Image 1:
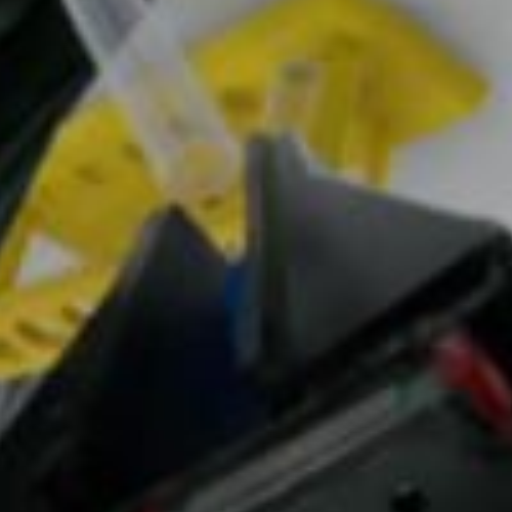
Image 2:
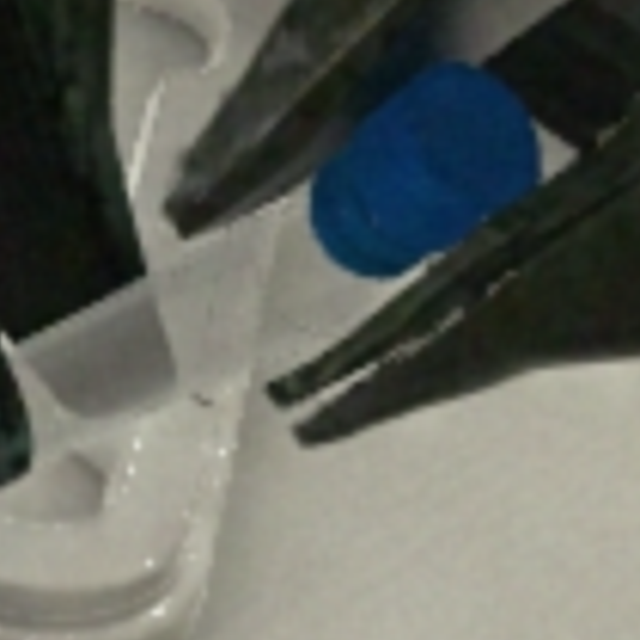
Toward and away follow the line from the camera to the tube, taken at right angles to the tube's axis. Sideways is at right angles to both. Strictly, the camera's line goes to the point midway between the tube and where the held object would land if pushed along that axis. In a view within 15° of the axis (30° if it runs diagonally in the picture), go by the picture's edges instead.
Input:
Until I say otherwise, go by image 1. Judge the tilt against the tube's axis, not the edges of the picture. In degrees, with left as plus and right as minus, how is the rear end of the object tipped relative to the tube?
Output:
+8°
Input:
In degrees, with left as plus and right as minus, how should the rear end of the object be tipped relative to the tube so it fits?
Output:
-8°
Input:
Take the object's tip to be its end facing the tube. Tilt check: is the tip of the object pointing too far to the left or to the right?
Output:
right
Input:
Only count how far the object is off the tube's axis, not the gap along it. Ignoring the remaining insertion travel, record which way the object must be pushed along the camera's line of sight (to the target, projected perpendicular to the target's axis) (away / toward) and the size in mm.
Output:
Toward, 6 mm
